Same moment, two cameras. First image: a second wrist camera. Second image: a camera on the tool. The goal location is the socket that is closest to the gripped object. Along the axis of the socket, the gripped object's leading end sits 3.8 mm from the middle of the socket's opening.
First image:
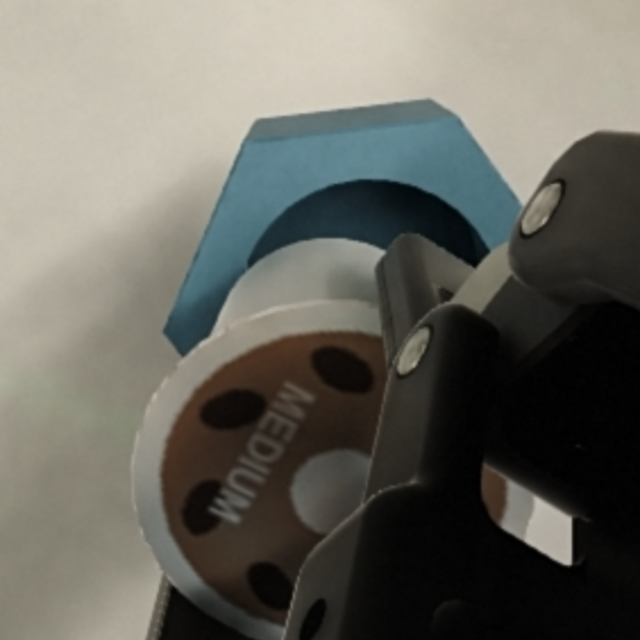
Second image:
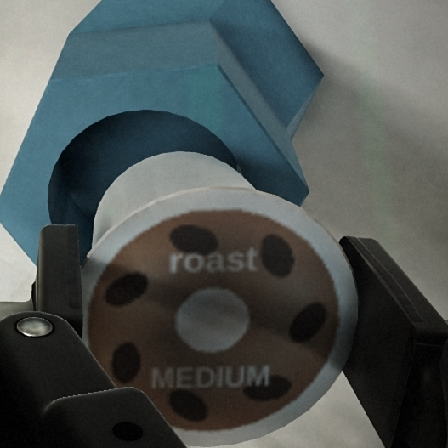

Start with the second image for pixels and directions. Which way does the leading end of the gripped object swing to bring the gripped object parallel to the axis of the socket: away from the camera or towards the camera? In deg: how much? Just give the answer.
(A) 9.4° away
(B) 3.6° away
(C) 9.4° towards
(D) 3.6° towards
D

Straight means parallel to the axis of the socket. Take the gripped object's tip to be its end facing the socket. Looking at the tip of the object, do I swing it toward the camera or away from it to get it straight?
Toward

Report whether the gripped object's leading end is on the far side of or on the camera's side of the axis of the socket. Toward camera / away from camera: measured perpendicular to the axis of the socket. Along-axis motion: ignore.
Far side

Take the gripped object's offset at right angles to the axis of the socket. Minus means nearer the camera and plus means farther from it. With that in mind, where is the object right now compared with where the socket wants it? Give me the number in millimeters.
+4.2 mm

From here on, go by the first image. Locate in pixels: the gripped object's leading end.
(329, 338)

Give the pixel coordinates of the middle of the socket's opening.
(370, 309)

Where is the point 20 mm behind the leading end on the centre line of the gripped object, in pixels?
(331, 397)

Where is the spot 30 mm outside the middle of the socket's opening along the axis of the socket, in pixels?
(382, 366)

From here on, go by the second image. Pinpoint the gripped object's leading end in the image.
(176, 228)

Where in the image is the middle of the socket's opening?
(145, 203)

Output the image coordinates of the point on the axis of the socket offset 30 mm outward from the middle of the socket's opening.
(142, 268)

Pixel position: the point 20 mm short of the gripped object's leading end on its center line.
(190, 266)

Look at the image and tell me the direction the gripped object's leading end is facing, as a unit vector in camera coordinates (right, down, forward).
[0.02, -0.34, 0.94]

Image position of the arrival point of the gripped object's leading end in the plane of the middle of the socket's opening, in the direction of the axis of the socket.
(175, 221)

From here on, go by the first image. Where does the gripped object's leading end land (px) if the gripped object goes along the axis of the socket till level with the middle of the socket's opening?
(329, 332)

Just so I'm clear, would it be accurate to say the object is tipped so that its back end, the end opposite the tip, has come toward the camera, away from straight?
No

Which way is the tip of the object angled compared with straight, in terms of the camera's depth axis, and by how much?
Toward the camera, 8.1°
